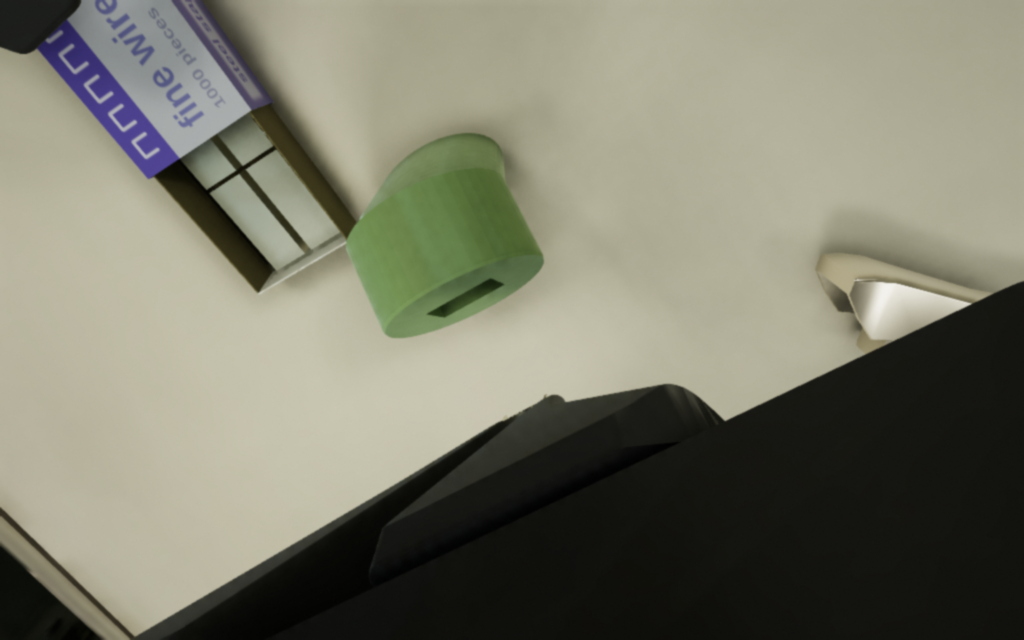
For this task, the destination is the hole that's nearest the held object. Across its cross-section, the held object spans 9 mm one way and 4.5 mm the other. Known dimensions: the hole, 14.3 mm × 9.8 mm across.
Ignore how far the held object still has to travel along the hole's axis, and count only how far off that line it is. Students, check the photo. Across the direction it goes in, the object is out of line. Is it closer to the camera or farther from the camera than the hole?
Closer
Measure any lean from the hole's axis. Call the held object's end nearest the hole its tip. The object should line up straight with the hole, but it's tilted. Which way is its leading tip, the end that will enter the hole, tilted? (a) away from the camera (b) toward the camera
b
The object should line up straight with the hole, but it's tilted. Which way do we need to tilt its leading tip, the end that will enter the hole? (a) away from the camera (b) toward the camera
a
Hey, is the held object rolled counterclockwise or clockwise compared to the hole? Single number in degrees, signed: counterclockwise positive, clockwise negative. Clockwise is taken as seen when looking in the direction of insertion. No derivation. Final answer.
-2
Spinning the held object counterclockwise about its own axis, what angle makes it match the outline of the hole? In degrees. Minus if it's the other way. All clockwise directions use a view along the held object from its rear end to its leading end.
2
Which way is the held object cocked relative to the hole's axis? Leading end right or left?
left
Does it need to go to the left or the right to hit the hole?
left
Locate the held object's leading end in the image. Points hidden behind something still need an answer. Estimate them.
(524, 407)
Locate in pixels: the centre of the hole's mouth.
(466, 298)
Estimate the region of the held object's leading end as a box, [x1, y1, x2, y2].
[500, 393, 546, 422]
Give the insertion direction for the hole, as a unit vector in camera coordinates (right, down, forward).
[-0.43, -0.88, 0.17]
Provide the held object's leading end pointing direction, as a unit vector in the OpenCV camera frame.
[-0.48, -0.87, -0.02]
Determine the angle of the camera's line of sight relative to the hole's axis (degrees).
76
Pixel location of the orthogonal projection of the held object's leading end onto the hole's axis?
(520, 410)
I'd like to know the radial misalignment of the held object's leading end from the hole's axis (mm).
4.3
